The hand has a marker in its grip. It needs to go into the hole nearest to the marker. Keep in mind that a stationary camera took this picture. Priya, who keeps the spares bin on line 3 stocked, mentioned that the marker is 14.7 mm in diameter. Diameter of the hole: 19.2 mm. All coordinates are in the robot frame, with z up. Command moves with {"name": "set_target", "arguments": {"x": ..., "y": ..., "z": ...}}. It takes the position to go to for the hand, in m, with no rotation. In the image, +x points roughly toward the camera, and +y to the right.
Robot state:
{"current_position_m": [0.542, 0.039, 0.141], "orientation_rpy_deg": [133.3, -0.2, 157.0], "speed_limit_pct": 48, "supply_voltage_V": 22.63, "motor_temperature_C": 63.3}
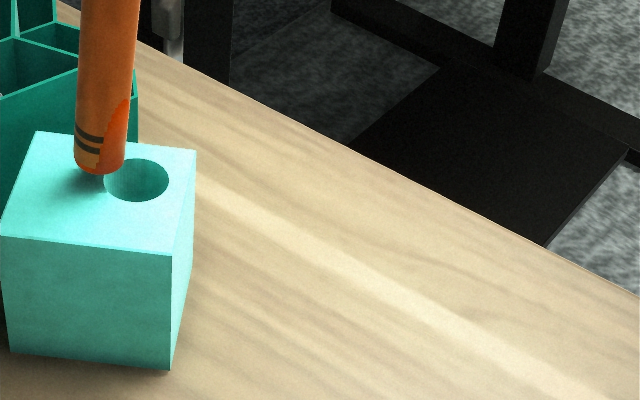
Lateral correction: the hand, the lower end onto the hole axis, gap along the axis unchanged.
{"name": "set_target", "arguments": {"x": 0.542, "y": 0.050, "z": 0.141}}
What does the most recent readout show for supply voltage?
22.63 V
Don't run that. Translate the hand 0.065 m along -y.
{"name": "set_target", "arguments": {"x": 0.542, "y": -0.026, "z": 0.141}}
